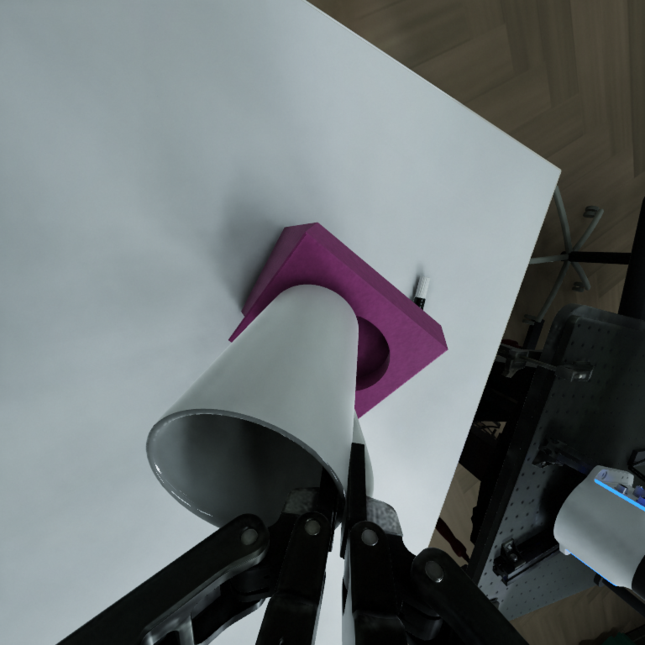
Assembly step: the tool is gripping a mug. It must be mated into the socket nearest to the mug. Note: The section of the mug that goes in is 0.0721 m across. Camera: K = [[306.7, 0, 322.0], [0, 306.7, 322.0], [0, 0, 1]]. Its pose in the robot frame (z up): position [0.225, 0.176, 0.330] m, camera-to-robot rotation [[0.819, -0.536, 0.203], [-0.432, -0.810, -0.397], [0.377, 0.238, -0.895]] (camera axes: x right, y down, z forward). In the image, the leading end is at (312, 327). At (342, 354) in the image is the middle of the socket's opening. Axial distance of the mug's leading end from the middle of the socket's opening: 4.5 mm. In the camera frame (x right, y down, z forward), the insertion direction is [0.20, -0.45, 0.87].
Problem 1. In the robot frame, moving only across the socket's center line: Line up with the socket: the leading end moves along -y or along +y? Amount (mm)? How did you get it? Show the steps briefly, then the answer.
Move right ≈ 29.3 mm, along [0.57, -0.67, 0.47]
Move farther from the camera ≈ 16.7 mm, along [-0.58, -0.74, -0.35]
y: 29.3 × -0.67 + 16.7 × -0.74 = -32.0 mm
Answer: -y, 32.0 mm
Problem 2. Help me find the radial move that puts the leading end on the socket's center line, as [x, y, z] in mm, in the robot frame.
[7.1, -32.0, 7.9]
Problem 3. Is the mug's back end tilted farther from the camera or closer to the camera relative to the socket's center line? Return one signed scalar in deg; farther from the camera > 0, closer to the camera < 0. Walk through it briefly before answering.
If it were straight, the mug would be seen about 31° from end-on
It's seen about 33° from end-on
Its back end leans 33 - 31 = 2° farther from the camera, so its leading end points closer to the camera
Answer: 2
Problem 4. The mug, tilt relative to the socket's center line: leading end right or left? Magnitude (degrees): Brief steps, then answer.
Leading end at (312, 327)
50 mm back along its center line: (294, 367)
If it were straight, that would be at (293, 364)
The difference has a component of 1.6 px right
At about 1.62 px/mm, that's 1.6 / 1.62 = 1.0 mm
Its back end leans asin(1.0 / 50) = 1° that way, so its leading end points left
Answer: Left, 1°
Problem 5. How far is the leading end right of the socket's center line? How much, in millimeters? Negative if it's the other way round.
-29.3
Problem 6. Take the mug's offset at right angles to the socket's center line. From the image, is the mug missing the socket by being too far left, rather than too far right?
Yes
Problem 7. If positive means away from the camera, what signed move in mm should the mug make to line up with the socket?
+16.7 mm
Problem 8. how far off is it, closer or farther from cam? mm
closer, 16.7 mm
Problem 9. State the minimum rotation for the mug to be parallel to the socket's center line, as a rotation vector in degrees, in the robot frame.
[-2, 1, -1]
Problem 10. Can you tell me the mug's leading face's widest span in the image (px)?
93 px
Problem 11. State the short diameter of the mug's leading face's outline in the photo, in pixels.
77 px
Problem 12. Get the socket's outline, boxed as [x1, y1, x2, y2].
[298, 312, 389, 391]
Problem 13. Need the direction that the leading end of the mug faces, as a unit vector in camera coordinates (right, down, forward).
[0.20, -0.49, 0.85]
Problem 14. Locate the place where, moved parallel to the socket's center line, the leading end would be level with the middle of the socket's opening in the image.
(313, 324)
